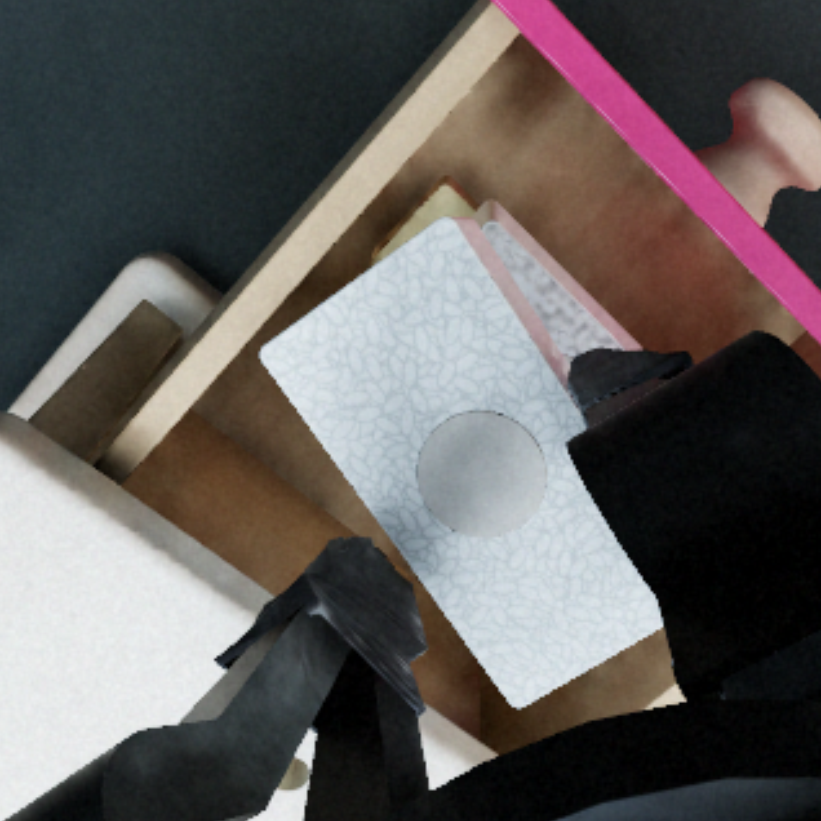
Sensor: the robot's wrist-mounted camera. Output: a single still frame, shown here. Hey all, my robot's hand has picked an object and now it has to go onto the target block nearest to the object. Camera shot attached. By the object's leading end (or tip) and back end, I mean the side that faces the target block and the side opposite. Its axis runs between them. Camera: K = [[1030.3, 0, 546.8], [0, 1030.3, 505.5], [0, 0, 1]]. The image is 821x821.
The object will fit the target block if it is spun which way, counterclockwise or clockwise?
counterclockwise

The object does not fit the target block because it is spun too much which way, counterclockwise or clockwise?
clockwise

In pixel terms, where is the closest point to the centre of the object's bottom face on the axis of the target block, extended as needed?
x=567, y=476

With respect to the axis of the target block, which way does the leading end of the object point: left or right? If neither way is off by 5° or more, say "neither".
right

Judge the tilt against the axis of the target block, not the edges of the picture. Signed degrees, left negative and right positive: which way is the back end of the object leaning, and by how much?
-7°

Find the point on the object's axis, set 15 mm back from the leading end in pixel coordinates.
x=487, y=469

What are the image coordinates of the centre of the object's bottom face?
x=499, y=450

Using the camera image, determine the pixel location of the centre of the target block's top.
x=554, y=403

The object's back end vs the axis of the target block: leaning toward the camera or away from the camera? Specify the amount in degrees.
13° toward

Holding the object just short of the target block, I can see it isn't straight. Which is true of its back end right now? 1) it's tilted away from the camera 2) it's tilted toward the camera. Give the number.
2

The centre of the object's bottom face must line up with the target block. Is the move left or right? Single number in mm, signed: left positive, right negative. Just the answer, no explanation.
-11

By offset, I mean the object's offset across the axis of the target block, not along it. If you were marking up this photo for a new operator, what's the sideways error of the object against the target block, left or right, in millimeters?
Left, 11 mm

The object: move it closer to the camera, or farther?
Farther

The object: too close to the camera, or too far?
Too close

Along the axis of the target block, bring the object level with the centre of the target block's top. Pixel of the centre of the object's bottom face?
x=496, y=379

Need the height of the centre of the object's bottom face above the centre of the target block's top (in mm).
34

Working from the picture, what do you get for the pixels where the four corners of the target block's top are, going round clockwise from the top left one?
x=492, y=215, x=731, y=453, x=606, y=561, x=363, y=349
